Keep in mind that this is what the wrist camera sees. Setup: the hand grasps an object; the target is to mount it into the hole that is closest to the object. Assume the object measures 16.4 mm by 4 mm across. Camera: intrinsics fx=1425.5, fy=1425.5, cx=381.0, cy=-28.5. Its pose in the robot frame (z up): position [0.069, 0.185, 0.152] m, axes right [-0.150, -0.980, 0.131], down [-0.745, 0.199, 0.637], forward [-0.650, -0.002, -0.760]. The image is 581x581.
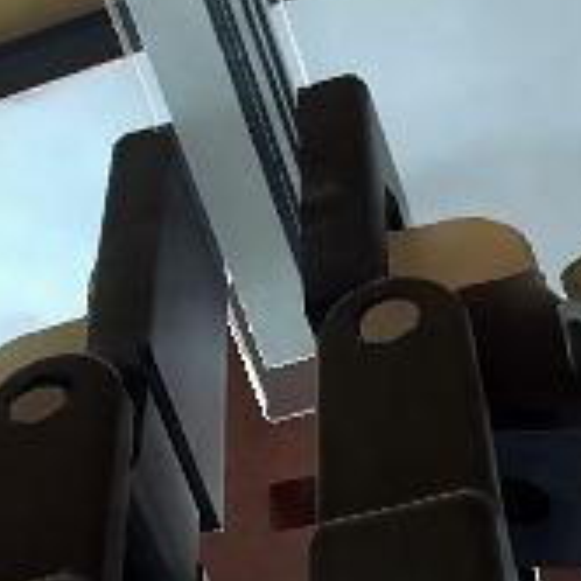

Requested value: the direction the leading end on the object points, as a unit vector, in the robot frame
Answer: [-0.96, -0.07, 0.26]

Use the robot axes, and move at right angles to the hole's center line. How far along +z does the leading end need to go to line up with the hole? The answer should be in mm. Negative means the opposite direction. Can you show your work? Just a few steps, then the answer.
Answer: Move right ≈ -2.0 mm, along [0.00, -0.99, -0.16]
Move farther from the camera ≈ -8.0 mm, along [0.00, 0.16, -0.99]
z: -2.0 × -0.16 + -8.0 × -0.99 = 8.2 mm
=> 8.2

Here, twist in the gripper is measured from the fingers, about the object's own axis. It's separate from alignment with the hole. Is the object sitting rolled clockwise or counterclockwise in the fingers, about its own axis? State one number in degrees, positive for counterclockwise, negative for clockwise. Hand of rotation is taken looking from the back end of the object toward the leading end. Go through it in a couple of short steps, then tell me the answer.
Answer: Across its leading end, its midline runs from (267, 414) to (404, 376)
Square in the fingers, that would run from (267, 413) to (405, 378)
So it's rolled about 2° counterclockwise
=> 2

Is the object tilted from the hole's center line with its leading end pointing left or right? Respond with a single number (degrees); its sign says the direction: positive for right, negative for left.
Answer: 2

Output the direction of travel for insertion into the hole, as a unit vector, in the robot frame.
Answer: [-1.00, 0.00, 0.00]

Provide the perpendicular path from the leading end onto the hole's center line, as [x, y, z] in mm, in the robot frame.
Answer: [0.0, 0.6, 8.3]

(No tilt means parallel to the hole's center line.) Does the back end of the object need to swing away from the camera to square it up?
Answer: No

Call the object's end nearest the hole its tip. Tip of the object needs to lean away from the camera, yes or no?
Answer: Yes

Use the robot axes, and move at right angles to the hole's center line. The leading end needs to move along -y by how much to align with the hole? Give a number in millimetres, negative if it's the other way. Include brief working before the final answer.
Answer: Move right ≈ -2.0 mm, along [0.00, -0.99, -0.16]
Move farther from the camera ≈ -8.0 mm, along [0.00, 0.16, -0.99]
y: -2.0 × -0.99 + -8.0 × 0.16 = 0.7 mm
=> -0.7

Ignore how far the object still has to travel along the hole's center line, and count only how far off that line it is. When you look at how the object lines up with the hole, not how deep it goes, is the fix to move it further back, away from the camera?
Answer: No

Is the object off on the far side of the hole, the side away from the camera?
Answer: Yes

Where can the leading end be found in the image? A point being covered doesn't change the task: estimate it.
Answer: (336, 395)

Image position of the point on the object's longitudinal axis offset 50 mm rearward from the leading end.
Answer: (204, 24)

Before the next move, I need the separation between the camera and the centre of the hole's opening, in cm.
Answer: 17.2 cm

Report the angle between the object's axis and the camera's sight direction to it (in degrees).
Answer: 50°

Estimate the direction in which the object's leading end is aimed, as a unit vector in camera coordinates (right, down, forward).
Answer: [0.25, 0.87, 0.43]

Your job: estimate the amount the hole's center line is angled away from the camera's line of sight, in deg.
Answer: 30°

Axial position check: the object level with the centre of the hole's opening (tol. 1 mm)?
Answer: no

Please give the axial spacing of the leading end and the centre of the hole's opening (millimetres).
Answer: 6.8 mm

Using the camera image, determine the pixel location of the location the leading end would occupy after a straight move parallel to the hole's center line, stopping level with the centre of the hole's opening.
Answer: (345, 427)

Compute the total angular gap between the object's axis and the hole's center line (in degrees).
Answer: 16°
